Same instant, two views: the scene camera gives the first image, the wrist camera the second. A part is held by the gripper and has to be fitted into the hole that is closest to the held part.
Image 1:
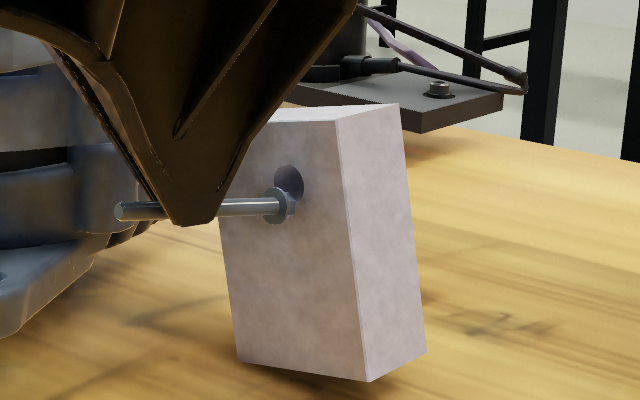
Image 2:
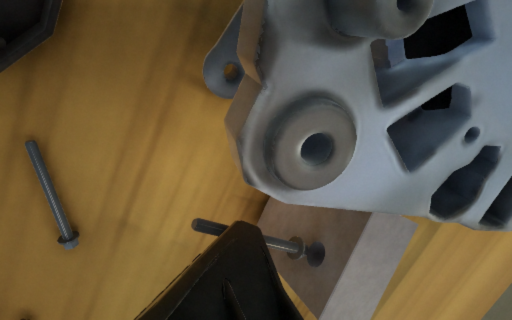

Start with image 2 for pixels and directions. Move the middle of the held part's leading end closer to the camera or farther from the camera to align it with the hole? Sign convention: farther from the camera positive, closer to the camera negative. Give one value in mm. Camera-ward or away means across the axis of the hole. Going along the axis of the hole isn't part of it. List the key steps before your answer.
Image 2: leading end at (303, 249), hole at (315, 254)
Image 1: leading end at (288, 205), hole at (288, 184)
Let g be the gap along the axis, d the offset away from image 2's camera, and s the offset downward in image 2
s ≈ -0.1 mm
In image 2 it looks 6.0 mm out along the axis: 0.75 g + 0.67 d = 6.0
In image 1 it looks 5.7 mm across the axis (down is positive): 1.0 d - 0.07 s = 5.7
Solving: g = 2.9 mm, d = 5.7 mm
So: -5.7
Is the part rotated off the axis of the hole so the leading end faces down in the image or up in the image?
Up
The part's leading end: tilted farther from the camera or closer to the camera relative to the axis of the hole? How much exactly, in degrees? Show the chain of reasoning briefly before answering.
If it were straight, the part would be seen about 50° from end-on
It's seen about 40° from end-on
Its rear end leans 50 - 40 = 10° closer to the camera, so its leading end points farther from the camera
So: Farther, 10°
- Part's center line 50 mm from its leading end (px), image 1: (150, 210)
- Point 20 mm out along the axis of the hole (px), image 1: (238, 199)
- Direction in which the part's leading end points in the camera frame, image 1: [0.67, -0.02, 0.74]
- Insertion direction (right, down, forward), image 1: [0.66, -0.21, 0.72]
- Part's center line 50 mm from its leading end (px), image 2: (216, 229)
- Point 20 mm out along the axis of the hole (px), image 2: (281, 243)
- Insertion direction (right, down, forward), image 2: [0.81, 0.37, 0.45]
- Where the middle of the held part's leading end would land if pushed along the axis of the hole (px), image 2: (307, 251)
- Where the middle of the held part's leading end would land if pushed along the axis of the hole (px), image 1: (295, 203)
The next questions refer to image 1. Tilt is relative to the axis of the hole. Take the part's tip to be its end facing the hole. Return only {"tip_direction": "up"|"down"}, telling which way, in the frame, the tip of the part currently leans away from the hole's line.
{"tip_direction": "down"}
